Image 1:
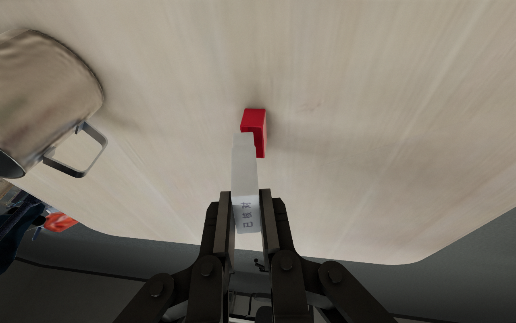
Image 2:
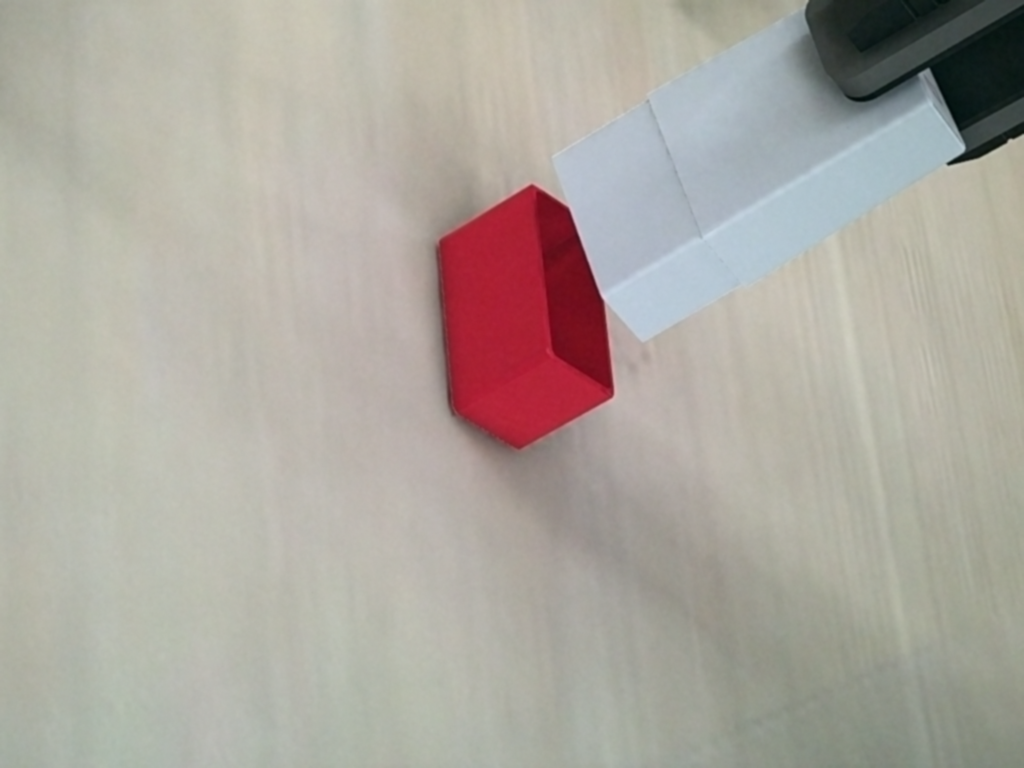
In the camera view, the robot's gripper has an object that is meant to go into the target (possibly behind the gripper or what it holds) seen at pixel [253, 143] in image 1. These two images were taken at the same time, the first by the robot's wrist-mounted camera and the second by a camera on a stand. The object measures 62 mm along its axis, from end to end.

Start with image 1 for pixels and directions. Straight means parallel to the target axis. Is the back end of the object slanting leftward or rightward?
It slants rightward.
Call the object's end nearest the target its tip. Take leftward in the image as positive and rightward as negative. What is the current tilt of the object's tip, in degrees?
8.8°
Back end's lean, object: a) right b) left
a
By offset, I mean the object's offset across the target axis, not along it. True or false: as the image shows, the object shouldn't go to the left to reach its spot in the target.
True
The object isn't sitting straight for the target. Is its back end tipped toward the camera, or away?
Toward
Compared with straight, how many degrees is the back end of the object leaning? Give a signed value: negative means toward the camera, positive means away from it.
-14.3°
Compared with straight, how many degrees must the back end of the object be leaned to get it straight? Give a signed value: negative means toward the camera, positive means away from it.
+14.3°
